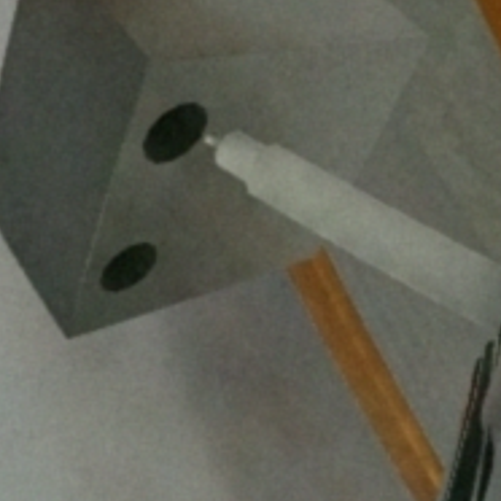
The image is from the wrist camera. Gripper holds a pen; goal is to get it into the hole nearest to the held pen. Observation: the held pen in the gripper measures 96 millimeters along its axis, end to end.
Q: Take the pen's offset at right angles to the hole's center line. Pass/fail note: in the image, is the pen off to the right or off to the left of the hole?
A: Off to the right
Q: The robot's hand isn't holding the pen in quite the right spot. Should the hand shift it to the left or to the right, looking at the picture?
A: It should shift it to the left.
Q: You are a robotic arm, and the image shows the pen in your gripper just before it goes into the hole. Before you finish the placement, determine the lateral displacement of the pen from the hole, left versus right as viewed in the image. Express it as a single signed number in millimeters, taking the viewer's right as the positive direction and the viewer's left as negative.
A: +4 mm
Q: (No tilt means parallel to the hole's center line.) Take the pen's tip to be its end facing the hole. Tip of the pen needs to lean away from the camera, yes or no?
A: No
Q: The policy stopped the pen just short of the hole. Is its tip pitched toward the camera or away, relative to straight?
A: Its tip is pitched away from the camera.
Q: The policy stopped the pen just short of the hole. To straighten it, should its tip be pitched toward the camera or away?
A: Its tip should be pitched toward the camera.
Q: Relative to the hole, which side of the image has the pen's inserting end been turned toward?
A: Left
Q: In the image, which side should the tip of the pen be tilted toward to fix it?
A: Right
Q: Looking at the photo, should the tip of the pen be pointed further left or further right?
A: It should be pointed further right.
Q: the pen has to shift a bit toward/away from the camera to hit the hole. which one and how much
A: toward, 4 mm
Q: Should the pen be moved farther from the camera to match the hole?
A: No
